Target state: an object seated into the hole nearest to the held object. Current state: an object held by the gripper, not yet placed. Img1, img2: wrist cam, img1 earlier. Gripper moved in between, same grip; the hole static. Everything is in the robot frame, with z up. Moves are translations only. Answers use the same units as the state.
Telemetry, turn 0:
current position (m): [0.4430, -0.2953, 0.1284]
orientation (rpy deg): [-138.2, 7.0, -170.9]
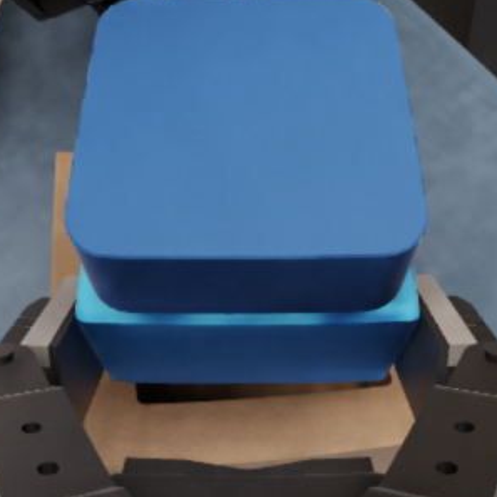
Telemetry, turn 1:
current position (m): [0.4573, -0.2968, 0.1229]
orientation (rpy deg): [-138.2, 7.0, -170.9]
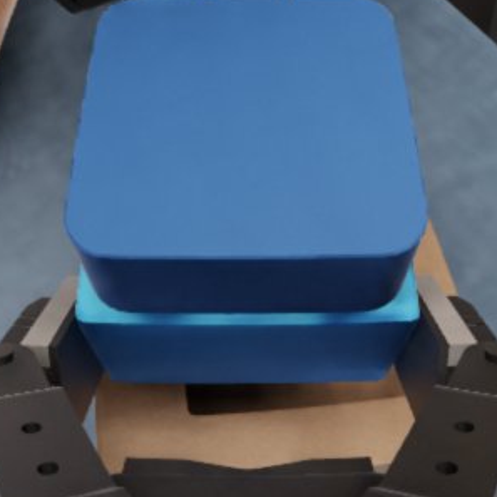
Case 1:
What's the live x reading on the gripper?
0.4573 m
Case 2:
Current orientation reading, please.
[-138.2, 7.0, -170.9]
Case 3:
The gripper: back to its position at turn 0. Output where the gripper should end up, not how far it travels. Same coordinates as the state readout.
[0.4430, -0.2953, 0.1284]
